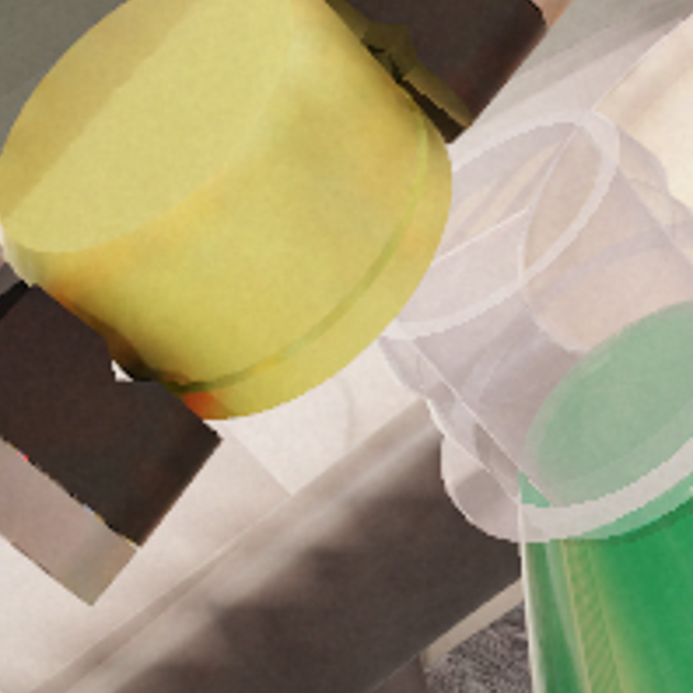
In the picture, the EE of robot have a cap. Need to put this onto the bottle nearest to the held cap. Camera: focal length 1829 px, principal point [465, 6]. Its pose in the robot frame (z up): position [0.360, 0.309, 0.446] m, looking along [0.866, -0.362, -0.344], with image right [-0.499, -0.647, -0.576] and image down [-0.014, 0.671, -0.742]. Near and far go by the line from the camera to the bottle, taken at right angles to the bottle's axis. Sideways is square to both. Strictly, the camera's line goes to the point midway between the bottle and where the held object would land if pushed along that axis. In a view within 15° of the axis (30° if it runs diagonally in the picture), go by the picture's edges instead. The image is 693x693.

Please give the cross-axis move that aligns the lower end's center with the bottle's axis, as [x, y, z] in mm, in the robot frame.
[-10.5, -11.2, 0.0]
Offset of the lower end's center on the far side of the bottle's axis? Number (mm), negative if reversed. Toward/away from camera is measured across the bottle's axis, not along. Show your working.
Lower end at [285, 249], bottle at [486, 218]
Gap along the axis ≈ 6.2 mm
Pushed straight on, it lands at [332, 302]
Its miss has a component of 37.7 px away from the camera
Scale that way ≈ 5.33 px/mm
Offset = 37.7 / 5.33 = 7.1 mm
=> 7.1
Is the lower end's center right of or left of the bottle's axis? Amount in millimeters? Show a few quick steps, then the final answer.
Lower end at [285, 249], bottle at [486, 218]
Gap along the axis ≈ 6.2 mm
Pushed straight on, it lands at [332, 302]
Its miss has a component of 171.5 px left
Scale that way ≈ 12.59 px/mm
Offset = 171.5 / 12.59 = 13.6 mm
=> left, 13.6 mm
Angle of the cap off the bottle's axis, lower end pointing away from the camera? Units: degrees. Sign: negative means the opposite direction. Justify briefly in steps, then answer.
If it were straight, the cap would be seen about 68° from end-on
It's seen about 53° from end-on
Its rear end leans 68 - 53 = 15° towards the camera, so its lower end points away from the camera
=> 15
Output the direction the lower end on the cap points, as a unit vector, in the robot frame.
[0.24, -0.10, -0.97]
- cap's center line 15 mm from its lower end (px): [175, 135]
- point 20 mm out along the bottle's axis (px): [333, 31]
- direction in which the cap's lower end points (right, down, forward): [0.50, 0.65, 0.58]
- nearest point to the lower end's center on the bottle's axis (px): [440, 162]
